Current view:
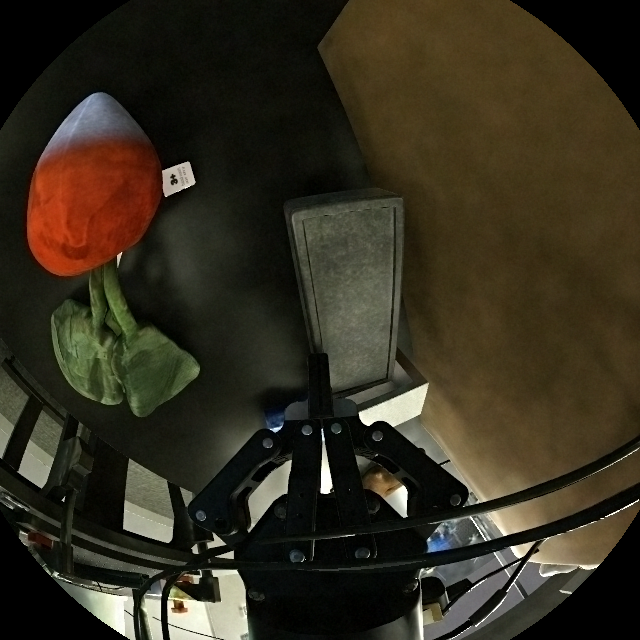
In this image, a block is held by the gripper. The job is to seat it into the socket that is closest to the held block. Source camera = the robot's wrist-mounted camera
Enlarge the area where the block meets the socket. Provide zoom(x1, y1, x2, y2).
zoom(190, 180, 490, 480)
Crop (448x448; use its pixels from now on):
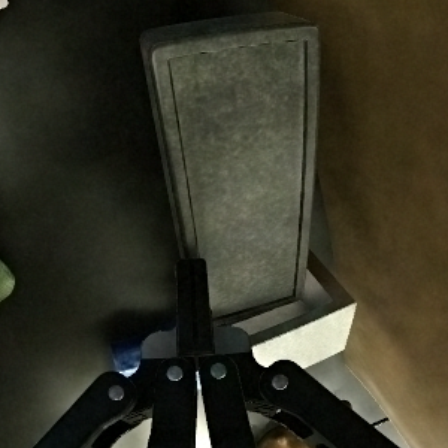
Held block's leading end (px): [244, 295]
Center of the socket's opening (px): [272, 300]
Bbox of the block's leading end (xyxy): [188, 262, 302, 330]
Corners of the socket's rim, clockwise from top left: [212, 297], [304, 264], [333, 300], [234, 340]
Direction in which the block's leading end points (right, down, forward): [0.12, 0.79, 0.61]
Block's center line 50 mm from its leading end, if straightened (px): [239, 214]
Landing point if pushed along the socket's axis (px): [244, 298]
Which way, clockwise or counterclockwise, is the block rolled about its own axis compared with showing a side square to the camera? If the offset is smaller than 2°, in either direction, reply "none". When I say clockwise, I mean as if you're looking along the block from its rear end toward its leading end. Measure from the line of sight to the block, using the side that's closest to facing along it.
Counterclockwise
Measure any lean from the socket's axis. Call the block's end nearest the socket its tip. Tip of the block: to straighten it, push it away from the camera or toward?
Toward
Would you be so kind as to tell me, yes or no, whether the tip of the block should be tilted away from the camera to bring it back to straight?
No
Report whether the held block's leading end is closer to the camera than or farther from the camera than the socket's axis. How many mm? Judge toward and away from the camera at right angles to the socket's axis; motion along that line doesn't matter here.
Farther, 1.7 mm
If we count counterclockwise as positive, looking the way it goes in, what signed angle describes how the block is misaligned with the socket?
-5°
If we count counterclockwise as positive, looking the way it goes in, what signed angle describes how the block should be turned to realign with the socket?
5°
